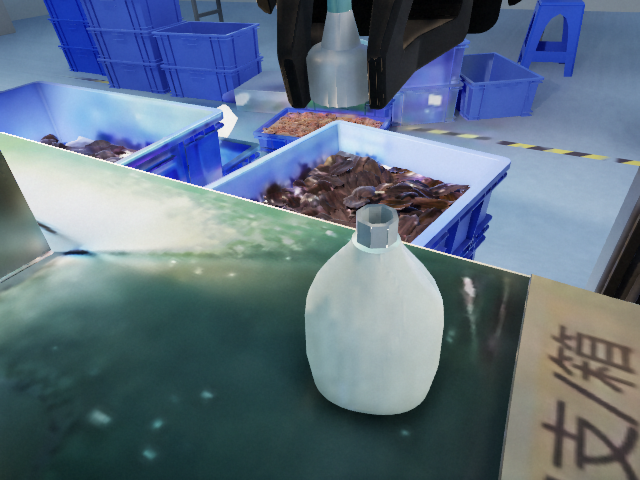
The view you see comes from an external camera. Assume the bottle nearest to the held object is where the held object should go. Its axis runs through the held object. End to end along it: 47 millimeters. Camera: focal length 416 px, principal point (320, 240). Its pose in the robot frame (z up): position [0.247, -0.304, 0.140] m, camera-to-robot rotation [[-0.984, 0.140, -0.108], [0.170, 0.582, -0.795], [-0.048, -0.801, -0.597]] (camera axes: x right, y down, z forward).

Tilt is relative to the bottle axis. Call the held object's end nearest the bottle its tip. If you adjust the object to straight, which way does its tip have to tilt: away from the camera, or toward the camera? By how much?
Toward the camera, 5.5 degrees
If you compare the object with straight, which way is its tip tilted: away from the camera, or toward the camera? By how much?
Away from the camera, 5.5 degrees
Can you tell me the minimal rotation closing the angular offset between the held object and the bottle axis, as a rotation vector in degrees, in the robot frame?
[5, -2, 0]
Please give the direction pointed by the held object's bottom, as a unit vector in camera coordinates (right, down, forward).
[0.08, 0.74, 0.67]
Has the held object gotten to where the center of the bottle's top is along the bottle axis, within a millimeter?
No
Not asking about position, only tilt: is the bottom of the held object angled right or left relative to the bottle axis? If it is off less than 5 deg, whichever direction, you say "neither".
neither
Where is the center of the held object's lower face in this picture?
(343, 94)
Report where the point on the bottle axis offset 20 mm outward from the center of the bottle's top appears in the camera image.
(379, 149)
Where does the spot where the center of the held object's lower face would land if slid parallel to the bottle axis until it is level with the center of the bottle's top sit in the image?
(344, 211)
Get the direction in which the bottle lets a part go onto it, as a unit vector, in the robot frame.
[0.00, 0.00, -1.00]
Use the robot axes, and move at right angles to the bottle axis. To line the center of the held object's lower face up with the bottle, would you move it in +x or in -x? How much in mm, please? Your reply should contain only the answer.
-x, 8.5 mm
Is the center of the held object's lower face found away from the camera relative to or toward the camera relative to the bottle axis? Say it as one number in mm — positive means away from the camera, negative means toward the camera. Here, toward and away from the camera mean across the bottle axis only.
1.9
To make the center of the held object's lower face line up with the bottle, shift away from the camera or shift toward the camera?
Toward
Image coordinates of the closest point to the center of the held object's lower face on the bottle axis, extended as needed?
(381, 96)
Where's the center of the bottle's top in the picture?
(377, 214)
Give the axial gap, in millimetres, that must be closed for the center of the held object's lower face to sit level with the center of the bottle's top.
33.6 mm
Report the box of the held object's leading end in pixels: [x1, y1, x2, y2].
[309, 81, 376, 109]
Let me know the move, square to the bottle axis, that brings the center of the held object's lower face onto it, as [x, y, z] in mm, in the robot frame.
[-8.5, 4.2, 0.0]
